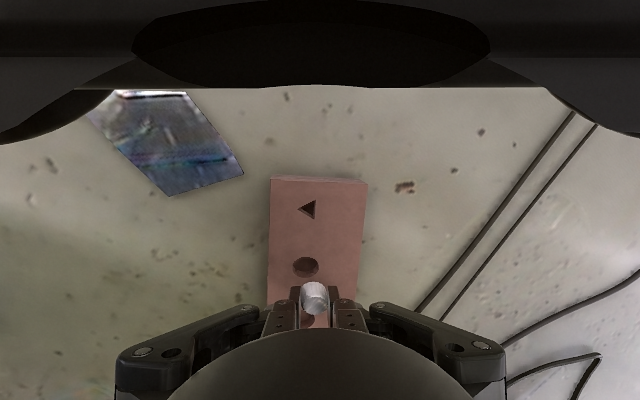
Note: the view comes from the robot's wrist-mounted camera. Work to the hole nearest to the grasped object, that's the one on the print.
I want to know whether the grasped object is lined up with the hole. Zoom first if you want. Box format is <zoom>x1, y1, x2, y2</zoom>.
<zoom>250, 230, 350, 330</zoom>
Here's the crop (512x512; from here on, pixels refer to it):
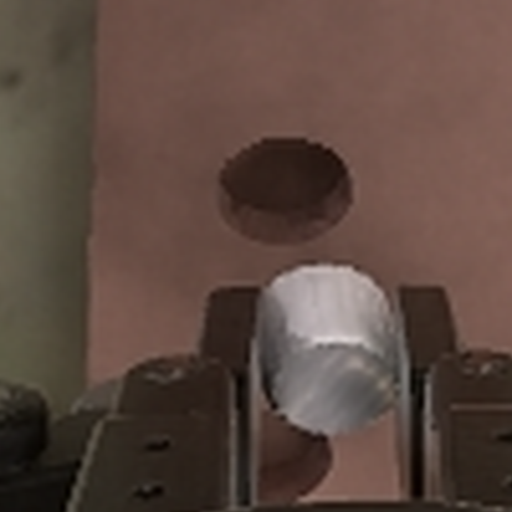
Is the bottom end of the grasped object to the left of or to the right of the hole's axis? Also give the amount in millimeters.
Right, 2.9 mm
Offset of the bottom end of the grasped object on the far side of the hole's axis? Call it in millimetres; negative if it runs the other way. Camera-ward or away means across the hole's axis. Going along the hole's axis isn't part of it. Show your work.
Leading end at [321, 317], hole at [283, 192]
Gap along the axis ≈ 17.1 mm
Pushed straight in, it lands at [311, 251]
Its miss has a component of 62.8 px to the far side
Scale that way ≈ 6.06 px/mm
Offset = 62.8 / 6.06 = 10.4 mm
Answer: 10.4
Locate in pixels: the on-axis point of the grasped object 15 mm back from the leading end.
[331, 382]
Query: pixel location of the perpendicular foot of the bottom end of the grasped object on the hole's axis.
[291, 254]
